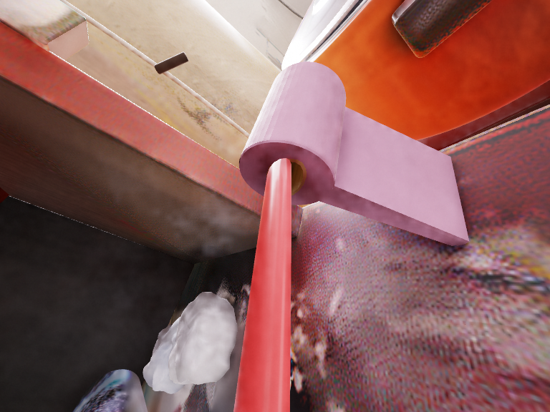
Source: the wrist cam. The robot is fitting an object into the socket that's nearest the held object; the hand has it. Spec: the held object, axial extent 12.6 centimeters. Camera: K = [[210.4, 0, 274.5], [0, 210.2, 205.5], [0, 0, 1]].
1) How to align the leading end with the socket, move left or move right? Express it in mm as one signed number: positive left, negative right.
-3

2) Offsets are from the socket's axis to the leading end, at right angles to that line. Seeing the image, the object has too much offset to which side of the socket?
The left

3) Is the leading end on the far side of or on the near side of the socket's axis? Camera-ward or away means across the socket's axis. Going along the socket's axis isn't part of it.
Near side

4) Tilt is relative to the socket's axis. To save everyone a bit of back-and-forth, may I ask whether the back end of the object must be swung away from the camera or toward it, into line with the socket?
Away

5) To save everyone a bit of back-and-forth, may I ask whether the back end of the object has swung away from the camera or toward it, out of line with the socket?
Toward

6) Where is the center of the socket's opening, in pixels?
(284, 179)

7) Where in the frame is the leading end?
(278, 173)

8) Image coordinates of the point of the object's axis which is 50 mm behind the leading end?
(264, 385)

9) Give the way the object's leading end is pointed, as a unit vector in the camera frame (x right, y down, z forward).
[0.06, -0.77, 0.63]

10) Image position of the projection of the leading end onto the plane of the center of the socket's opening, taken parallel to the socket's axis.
(281, 164)

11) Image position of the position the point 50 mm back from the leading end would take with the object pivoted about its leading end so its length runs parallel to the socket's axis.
(218, 370)
